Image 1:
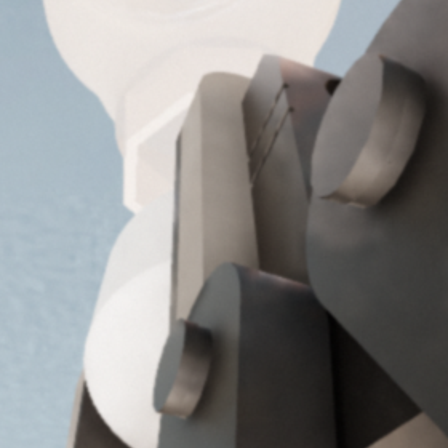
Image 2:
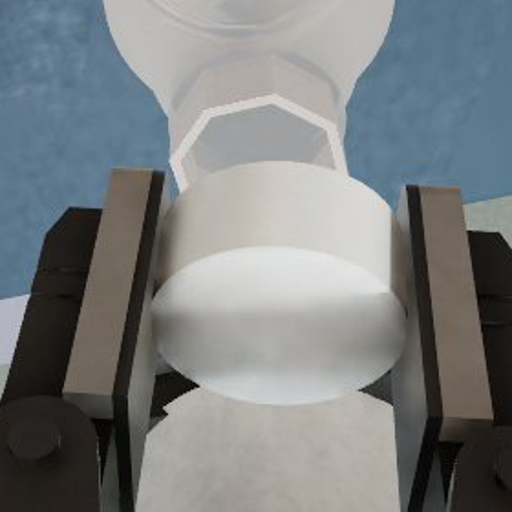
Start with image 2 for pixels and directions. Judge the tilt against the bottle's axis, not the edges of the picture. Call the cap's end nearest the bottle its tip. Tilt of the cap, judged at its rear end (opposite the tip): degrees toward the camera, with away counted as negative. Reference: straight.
-10°
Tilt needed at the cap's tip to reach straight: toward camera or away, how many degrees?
Away, 10°
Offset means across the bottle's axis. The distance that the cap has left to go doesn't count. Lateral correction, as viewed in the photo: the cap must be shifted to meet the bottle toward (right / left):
Left
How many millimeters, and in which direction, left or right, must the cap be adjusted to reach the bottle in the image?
2.0 mm, left
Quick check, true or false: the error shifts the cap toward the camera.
True
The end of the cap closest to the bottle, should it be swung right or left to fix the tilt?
It should be swung left.
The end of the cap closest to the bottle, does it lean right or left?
It leans right.
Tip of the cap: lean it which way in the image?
Left
